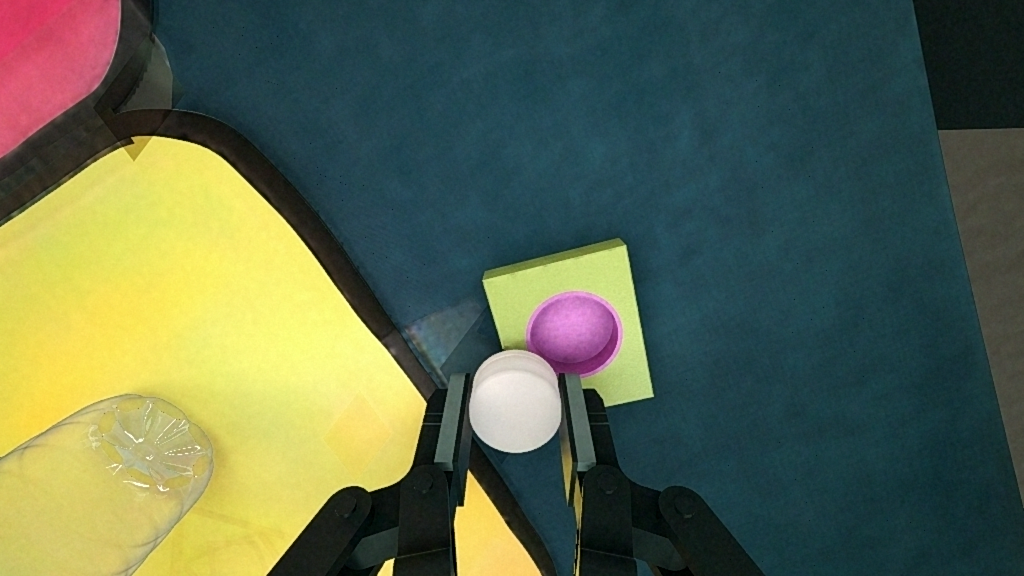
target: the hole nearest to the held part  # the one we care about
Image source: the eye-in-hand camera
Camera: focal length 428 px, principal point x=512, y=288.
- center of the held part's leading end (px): x=515, y=389
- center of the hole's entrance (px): x=574, y=336
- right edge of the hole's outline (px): x=618, y=332
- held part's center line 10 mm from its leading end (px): x=515, y=403
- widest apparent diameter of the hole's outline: 88 px
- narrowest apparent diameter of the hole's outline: 79 px
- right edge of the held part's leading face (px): x=558, y=384
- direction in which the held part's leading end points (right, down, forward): [0.01, -0.28, 0.96]
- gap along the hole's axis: 14 mm
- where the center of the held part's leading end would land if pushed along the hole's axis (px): x=515, y=370
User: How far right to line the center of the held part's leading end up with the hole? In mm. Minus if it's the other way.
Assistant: +24
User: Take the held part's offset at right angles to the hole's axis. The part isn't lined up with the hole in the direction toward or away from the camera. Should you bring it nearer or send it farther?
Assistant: Nearer
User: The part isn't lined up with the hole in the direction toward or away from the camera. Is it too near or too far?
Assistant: Too far
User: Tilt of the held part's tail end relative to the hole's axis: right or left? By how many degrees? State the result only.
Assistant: 1° right
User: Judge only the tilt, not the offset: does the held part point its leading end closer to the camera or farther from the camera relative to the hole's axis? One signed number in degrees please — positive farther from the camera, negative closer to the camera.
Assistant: +3
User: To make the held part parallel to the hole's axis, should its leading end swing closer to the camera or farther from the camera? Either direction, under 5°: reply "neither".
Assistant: neither
